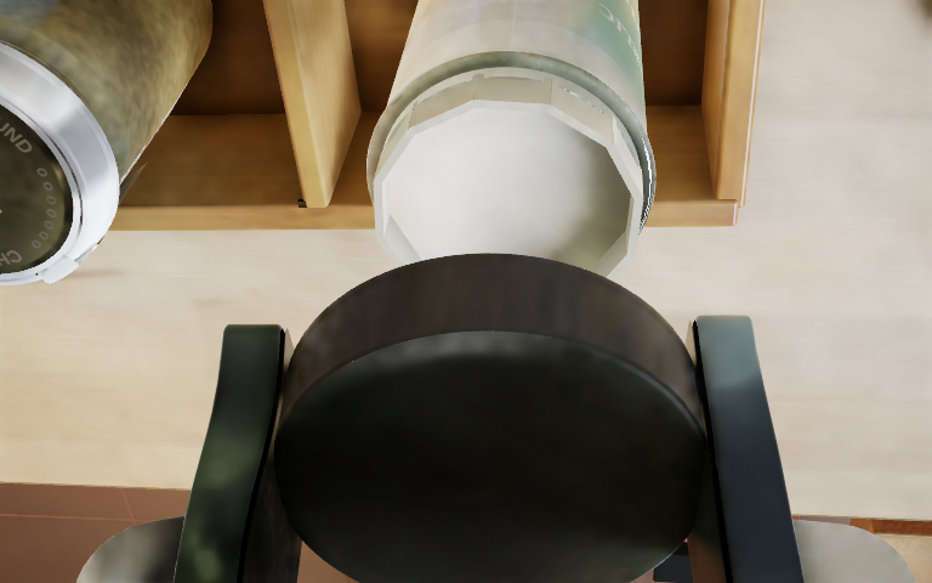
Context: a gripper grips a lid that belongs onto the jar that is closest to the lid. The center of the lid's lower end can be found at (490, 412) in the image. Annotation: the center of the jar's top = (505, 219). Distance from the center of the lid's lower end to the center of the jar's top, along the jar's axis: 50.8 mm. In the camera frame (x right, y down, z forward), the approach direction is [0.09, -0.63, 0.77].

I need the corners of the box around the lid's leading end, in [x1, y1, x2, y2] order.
[284, 252, 699, 537]
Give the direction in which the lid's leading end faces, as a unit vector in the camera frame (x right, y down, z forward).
[0.03, -0.66, 0.75]
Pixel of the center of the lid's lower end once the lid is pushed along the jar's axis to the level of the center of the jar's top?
(514, 181)
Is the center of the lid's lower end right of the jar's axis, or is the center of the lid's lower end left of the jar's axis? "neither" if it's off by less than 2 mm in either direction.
neither
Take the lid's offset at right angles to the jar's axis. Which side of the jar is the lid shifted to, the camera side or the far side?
The camera side, 7.5 mm.
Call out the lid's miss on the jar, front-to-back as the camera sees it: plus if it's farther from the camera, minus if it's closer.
-7.5 mm
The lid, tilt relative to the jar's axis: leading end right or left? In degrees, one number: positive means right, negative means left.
-4
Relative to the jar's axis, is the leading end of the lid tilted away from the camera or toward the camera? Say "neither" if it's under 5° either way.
neither
